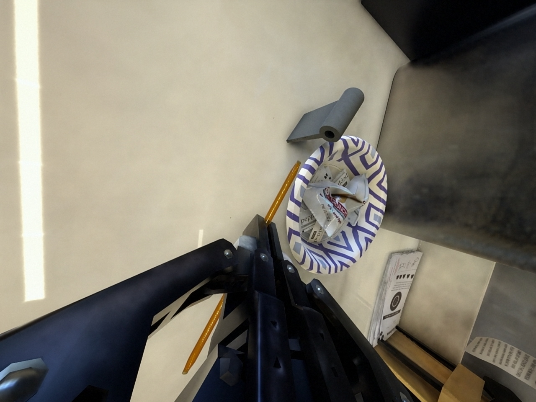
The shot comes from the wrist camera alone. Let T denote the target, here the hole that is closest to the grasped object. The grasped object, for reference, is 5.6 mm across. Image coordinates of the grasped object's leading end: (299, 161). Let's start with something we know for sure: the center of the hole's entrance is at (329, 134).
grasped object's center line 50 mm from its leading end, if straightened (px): (263, 216)
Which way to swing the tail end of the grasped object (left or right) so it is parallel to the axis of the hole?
left
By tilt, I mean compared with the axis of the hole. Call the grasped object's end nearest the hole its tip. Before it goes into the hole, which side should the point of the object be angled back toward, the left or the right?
It should be angled back toward the right.
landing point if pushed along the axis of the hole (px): (317, 133)
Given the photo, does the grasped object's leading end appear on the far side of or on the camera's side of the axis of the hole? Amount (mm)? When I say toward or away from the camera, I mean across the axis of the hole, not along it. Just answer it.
far side, 6 mm
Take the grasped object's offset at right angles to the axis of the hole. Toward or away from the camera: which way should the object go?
Toward the camera
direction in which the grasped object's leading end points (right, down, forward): [0.48, -0.87, 0.07]
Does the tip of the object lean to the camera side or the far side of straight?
It leans to the camera side, by 3°.
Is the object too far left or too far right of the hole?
left
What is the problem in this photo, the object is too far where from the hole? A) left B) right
A
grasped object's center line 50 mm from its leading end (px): (267, 219)
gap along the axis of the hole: 27 mm
